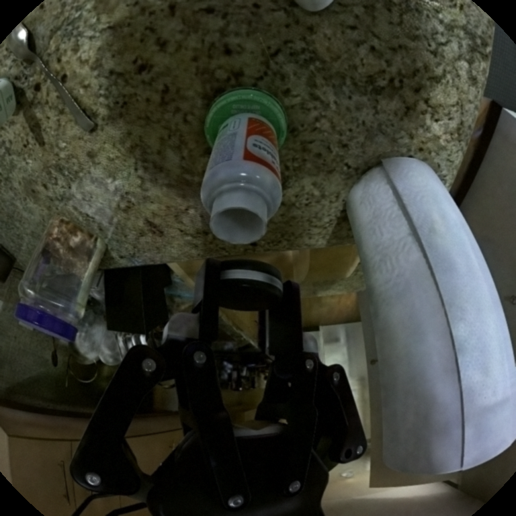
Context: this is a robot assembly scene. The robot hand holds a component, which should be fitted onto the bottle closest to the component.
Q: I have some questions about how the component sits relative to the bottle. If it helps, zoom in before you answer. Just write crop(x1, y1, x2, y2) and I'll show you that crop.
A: crop(180, 160, 330, 310)
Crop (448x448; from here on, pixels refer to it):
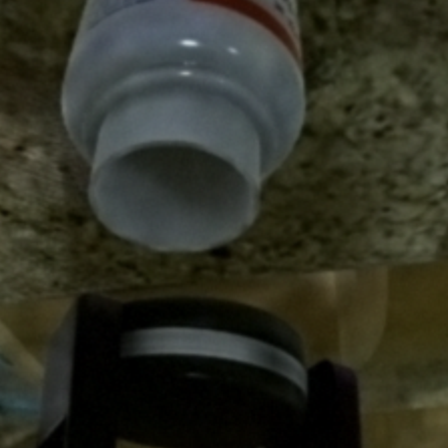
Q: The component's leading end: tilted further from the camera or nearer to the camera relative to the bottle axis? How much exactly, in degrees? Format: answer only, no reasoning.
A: Nearer, 4°
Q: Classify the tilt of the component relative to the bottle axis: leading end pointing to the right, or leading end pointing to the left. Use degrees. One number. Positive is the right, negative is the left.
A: 1
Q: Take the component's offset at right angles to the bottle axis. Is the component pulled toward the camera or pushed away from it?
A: pushed
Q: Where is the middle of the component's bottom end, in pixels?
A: (194,347)
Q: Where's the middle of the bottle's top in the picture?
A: (173,201)
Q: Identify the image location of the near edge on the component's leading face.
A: (200,294)
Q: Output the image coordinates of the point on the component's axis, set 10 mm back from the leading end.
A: (191,399)
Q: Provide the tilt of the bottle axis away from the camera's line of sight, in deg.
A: 50°
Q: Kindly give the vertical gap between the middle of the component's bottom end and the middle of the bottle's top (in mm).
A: 23 mm
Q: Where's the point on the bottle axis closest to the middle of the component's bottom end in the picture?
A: (165,310)
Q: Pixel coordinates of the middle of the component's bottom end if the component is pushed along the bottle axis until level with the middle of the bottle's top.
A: (199,243)
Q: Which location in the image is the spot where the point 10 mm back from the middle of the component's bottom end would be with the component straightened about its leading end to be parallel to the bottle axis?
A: (192,398)
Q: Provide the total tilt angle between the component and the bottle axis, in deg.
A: 4°
